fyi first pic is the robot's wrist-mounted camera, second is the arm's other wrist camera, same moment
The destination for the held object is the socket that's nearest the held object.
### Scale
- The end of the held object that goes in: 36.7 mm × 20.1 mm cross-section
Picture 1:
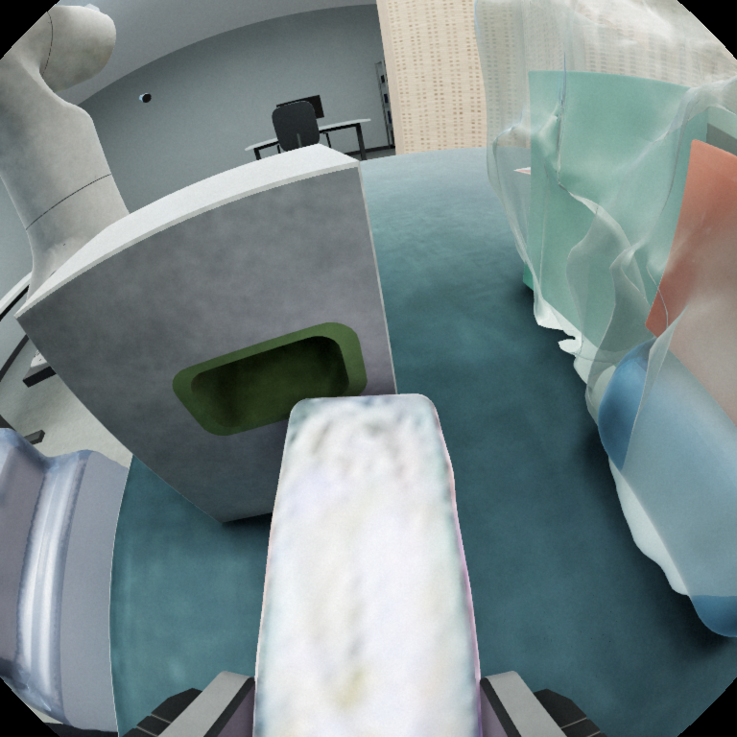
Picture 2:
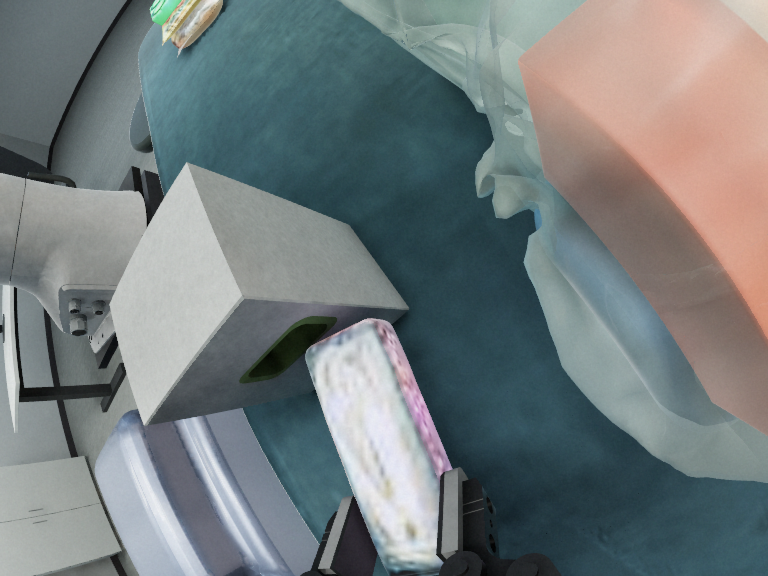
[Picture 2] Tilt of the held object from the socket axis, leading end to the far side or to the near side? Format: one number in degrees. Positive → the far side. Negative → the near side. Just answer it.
-7
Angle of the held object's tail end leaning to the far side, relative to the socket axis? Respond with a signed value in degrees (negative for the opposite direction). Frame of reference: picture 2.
7
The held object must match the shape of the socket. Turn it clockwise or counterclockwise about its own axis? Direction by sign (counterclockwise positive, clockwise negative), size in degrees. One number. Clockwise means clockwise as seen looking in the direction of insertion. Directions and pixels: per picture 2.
7
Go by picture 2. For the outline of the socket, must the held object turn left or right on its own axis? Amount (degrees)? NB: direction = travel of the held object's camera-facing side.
Left, 7 degrees
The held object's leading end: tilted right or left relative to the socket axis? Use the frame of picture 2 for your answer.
Right
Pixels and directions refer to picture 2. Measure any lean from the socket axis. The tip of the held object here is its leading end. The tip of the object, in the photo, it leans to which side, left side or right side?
right
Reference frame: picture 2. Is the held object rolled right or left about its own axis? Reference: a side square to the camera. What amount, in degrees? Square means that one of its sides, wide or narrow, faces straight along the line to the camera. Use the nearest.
Left, 25 degrees
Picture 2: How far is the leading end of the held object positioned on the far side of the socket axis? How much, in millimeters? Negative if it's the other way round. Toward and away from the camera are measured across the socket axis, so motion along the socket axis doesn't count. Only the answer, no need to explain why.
-0.2
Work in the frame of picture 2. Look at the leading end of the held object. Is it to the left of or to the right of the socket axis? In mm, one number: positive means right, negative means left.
24.0
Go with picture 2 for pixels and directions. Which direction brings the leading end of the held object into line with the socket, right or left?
Left
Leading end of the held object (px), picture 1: [364, 413]
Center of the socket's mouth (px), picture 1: [270, 386]
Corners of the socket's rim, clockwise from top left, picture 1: [182, 378], [335, 329], [353, 393], [222, 431]
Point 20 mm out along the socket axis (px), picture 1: [275, 455]
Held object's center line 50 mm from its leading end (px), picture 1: [367, 621]
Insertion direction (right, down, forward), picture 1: [-0.25, -0.65, 0.72]
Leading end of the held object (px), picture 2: [345, 332]
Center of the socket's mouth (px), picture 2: [287, 351]
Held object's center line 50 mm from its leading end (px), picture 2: [390, 451]
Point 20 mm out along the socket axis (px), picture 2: [311, 394]
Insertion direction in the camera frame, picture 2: [-0.54, -0.76, 0.35]
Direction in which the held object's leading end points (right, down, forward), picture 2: [-0.36, -0.89, 0.28]
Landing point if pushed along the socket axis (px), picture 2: [338, 321]
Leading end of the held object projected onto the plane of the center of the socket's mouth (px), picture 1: [359, 398]
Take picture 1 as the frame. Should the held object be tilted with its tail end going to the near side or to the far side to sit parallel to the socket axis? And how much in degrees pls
Near side, 1 degree
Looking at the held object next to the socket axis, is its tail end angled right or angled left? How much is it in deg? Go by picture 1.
Left, 13 degrees
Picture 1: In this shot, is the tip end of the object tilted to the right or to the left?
It's tilted to the right.
